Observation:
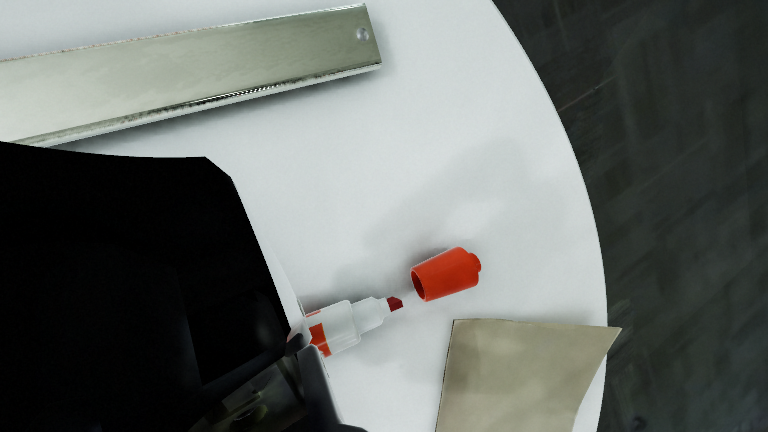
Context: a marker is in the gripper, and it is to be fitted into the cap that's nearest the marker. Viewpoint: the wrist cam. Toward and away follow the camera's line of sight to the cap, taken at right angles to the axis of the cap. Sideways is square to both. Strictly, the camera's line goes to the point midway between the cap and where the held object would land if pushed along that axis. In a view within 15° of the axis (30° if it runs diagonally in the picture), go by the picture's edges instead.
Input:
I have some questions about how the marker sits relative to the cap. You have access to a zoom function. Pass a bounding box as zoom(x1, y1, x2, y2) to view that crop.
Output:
zoom(310, 230, 430, 350)
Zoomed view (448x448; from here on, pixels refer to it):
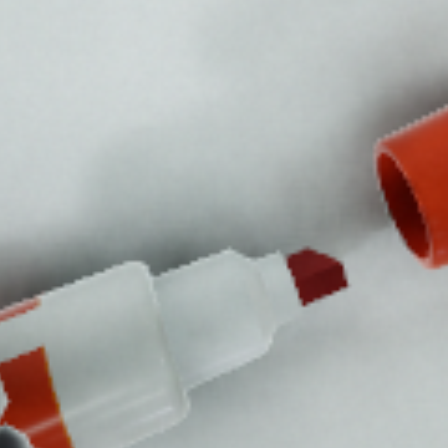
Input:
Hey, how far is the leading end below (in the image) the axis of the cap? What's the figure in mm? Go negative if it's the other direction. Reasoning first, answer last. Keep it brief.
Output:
Leading end at [340, 267], cap at [402, 205]
Gap along the axis ≈ 8.6 mm
Pushed straight in, it lands at [410, 237]
Its miss has a component of 33.5 px down in the image
Scale that way ≈ 9.49 px/mm
Offset = 33.5 / 9.49 = 3.5 mm
Answer: +3.5
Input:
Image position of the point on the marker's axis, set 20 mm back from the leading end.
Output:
[166, 340]
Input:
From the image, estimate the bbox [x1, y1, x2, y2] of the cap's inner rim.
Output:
[377, 152, 429, 258]
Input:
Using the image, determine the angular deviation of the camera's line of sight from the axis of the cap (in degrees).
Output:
74
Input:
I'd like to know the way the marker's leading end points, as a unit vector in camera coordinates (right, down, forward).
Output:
[0.93, -0.30, 0.23]
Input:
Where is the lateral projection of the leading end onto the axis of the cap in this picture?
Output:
[331, 233]
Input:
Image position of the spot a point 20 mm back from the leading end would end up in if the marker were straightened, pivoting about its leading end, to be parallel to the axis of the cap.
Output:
[166, 340]
